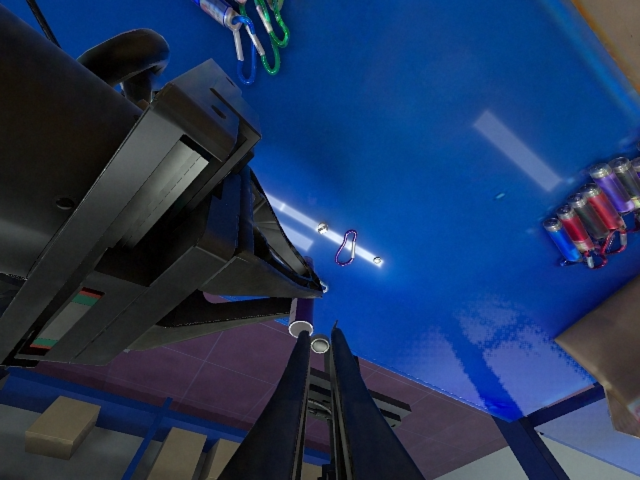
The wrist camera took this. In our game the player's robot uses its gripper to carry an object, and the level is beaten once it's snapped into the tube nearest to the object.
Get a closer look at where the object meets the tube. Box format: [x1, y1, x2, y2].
[270, 290, 380, 400]
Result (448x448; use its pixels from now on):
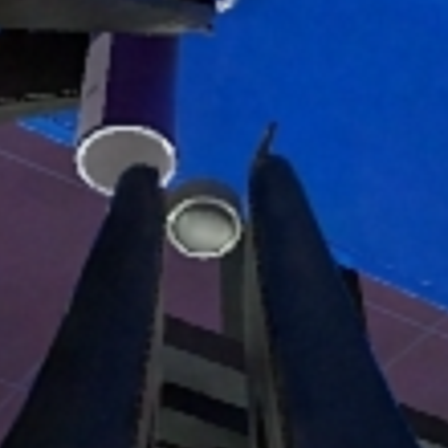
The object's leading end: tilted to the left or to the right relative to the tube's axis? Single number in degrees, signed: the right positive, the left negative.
1
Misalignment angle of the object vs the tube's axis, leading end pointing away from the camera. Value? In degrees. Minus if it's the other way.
9
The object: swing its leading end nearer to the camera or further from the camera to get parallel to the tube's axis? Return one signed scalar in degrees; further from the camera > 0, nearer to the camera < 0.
-9
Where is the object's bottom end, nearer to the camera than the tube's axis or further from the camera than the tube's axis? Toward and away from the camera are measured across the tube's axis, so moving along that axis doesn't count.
nearer
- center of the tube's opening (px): (126,161)
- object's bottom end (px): (204,207)
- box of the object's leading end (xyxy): [165, 175, 242, 238]
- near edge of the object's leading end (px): (206,175)
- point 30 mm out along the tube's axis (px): (102,429)
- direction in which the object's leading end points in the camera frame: [0.01, -0.31, 0.95]
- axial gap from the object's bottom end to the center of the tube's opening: 8.3 mm
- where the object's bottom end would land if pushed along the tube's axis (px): (203,147)
